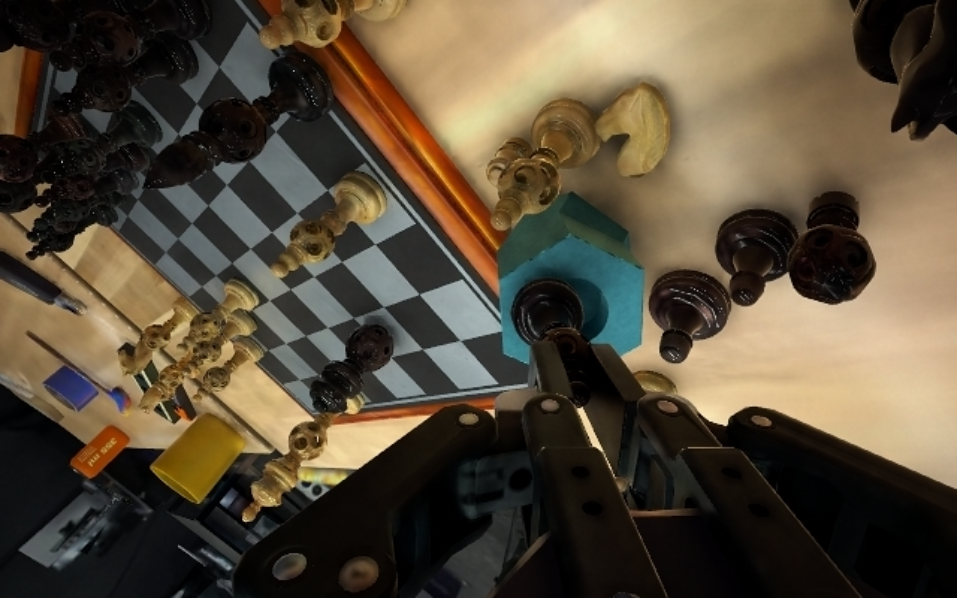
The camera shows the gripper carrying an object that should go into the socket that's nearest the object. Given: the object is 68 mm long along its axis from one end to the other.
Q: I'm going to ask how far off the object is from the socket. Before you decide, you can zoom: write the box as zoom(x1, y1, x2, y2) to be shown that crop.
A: zoom(450, 240, 660, 450)
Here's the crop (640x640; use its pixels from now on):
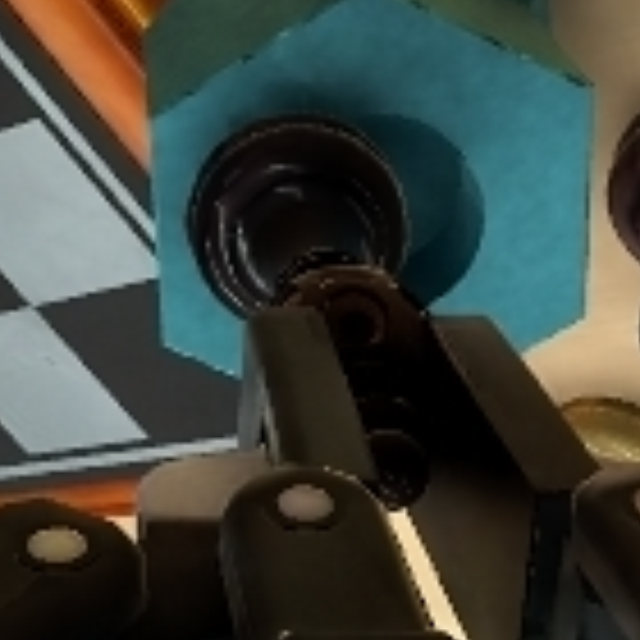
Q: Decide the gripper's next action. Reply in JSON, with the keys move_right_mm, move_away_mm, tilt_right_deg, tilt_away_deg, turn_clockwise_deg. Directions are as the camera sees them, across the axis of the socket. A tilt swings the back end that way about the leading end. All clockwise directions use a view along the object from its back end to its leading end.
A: {"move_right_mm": 9.5, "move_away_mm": 5.7, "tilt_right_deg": -2, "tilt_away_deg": 1, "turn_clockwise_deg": 0}
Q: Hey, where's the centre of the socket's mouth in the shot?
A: (372, 221)
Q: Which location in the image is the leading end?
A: (292, 213)
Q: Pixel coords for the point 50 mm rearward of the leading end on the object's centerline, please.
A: (355, 398)
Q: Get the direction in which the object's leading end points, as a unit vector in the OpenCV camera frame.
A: [-0.01, -0.36, 0.93]
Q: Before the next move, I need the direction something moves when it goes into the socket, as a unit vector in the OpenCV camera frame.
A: [0.01, -0.37, 0.93]
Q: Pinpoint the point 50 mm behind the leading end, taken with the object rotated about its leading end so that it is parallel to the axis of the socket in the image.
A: (342, 406)
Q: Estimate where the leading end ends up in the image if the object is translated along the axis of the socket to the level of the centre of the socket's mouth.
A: (290, 205)
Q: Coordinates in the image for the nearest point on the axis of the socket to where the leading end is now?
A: (375, 230)
